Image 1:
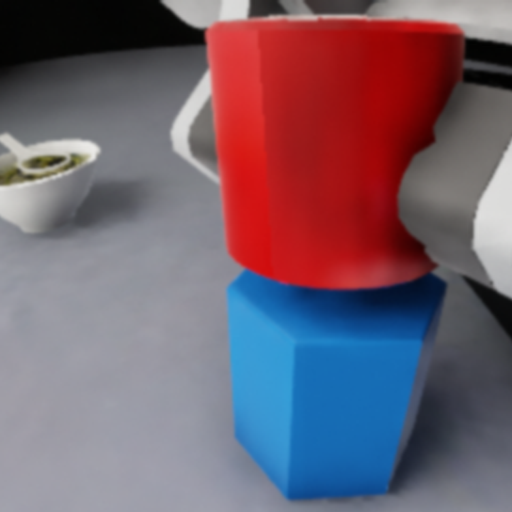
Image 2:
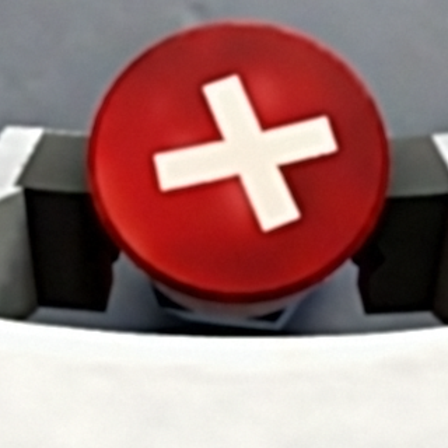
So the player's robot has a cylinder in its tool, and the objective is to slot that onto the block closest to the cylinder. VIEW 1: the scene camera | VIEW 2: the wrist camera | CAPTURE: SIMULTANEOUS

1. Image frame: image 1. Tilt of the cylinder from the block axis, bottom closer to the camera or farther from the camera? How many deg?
Closer, 3°
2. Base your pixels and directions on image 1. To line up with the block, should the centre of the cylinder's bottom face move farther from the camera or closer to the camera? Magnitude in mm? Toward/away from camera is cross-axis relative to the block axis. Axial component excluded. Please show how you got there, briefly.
Bottom at (337, 241), block at (340, 280)
Gap along the axis ≈ 6.1 mm
Pushed straight on, it lands at (334, 278)
Its miss has a component of 2.0 px farther from the camera
Scale that way ≈ 3.52 px/mm
Offset = 2.0 / 3.52 = 0.6 mm
=> Closer, 0.6 mm
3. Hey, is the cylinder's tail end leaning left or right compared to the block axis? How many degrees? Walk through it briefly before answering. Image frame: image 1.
Bottom at (337, 241)
30 mm back along its center line: (334, 23)
If it were straight, that would be at (348, 24)
The difference has a component of 14.0 px left
At about 8.46 px/mm, that's 14.0 / 8.46 = 1.7 mm
Its tail end leans asin(1.7 / 30) = 3° that way, so its bottom points right
=> Left, 3°
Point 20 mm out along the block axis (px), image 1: (350, 148)
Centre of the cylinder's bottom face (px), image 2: (235, 211)
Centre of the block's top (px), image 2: (230, 221)
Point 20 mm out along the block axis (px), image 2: (218, 190)
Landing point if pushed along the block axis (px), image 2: (238, 219)
